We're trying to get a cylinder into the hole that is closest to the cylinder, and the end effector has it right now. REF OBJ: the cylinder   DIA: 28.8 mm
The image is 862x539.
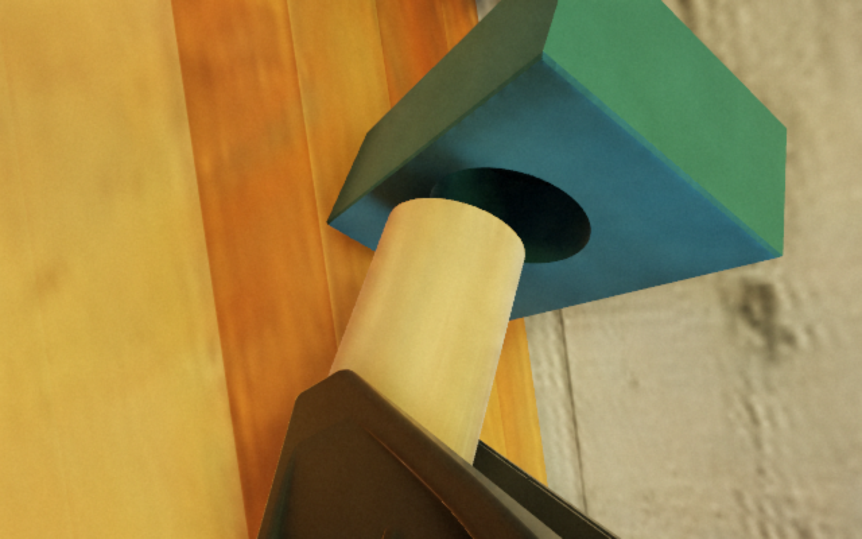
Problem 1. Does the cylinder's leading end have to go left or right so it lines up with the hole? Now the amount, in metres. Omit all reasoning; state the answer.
Right, 0.009 m
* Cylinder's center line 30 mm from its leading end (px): (412, 375)
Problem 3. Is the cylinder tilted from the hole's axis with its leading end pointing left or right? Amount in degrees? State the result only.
Left, 1 deg
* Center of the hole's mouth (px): (507, 220)
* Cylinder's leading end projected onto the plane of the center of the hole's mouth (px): (464, 213)
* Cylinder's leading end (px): (456, 237)
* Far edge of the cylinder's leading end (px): (449, 266)
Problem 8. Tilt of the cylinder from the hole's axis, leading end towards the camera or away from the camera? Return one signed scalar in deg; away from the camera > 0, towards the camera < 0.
-1
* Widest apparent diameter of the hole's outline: 165 px
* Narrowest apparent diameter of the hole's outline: 89 px
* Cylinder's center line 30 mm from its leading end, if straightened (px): (411, 374)
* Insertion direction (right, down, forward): [0.29, -0.86, 0.42]
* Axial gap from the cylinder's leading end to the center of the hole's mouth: 0.006 m
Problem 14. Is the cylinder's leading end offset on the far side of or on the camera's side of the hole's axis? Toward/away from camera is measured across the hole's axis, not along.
Far side
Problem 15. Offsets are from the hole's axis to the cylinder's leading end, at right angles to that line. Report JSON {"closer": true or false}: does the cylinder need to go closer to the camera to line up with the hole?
{"closer": true}
